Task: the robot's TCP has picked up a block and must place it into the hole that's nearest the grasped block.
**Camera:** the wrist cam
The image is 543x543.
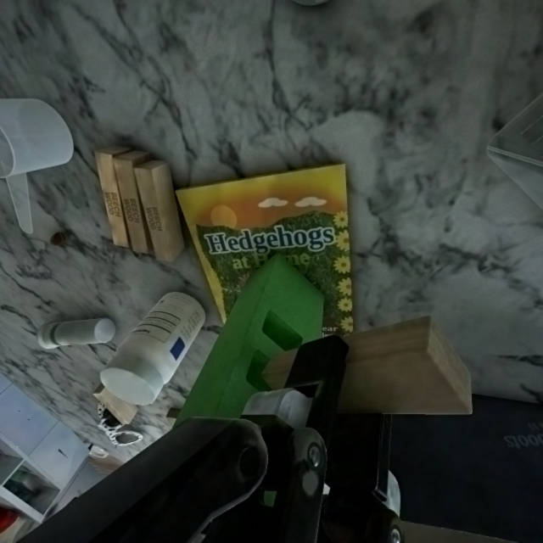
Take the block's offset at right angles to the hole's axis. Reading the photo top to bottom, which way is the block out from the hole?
Toward the bottom
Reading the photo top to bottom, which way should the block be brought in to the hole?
Toward the top
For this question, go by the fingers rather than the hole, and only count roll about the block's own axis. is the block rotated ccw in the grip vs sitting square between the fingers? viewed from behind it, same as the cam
no
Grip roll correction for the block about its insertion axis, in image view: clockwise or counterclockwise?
counterclockwise
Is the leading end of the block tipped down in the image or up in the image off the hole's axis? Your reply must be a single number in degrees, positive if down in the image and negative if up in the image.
-10
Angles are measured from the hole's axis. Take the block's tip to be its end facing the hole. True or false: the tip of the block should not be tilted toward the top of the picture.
True
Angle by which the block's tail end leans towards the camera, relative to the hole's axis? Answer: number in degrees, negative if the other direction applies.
9
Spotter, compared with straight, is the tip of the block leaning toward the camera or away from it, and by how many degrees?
Away from the camera, 9°
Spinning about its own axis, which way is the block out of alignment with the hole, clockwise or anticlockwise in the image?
It's out clockwise.
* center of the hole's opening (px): x=273, y=380
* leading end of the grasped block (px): x=282, y=382
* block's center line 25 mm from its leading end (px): x=320, y=377
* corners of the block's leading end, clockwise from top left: x=274, y=353, x=303, y=389, x=291, y=414, x=258, y=375
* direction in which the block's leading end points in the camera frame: [-0.63, 0.38, 0.68]
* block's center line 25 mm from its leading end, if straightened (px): x=321, y=364
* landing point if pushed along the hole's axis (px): x=274, y=386
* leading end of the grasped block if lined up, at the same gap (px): x=281, y=376
